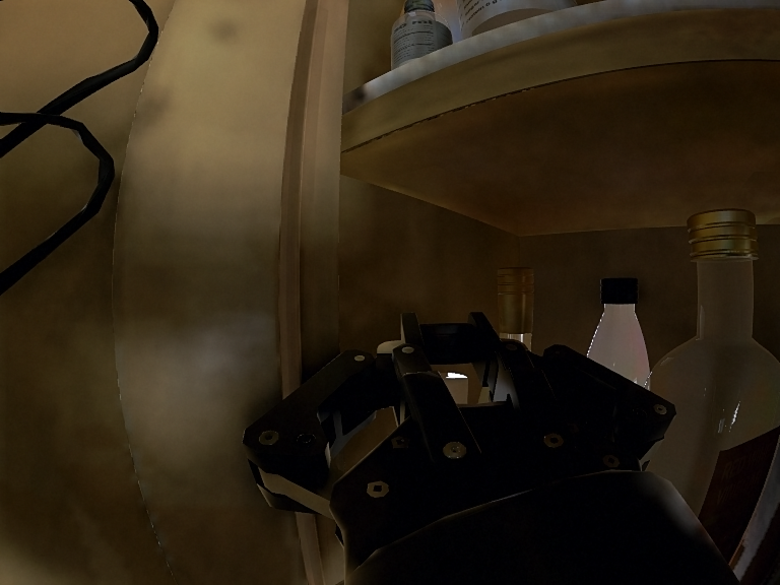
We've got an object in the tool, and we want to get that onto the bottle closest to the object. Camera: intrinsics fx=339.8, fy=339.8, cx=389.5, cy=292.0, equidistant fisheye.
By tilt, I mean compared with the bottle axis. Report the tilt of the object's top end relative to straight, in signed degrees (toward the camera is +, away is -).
-8°

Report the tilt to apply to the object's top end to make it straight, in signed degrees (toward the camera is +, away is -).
+8°
